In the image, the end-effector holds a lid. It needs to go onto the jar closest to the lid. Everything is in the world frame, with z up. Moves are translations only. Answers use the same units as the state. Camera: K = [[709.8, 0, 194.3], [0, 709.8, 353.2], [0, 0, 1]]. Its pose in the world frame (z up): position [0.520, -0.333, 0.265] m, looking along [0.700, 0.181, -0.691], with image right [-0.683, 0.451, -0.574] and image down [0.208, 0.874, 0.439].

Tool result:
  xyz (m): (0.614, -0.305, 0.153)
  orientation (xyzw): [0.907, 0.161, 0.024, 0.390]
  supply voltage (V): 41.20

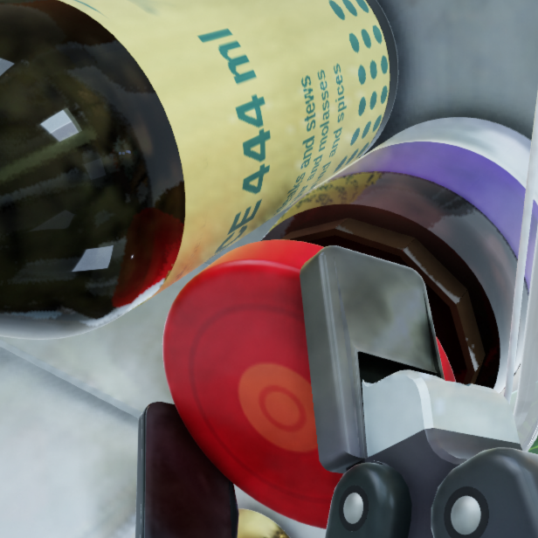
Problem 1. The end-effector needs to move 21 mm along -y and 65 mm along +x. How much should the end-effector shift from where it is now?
(0.065, -0.021, 0.000)
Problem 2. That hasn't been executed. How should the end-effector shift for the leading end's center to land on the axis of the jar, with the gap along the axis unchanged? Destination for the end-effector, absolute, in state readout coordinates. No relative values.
(0.614, -0.304, 0.153)
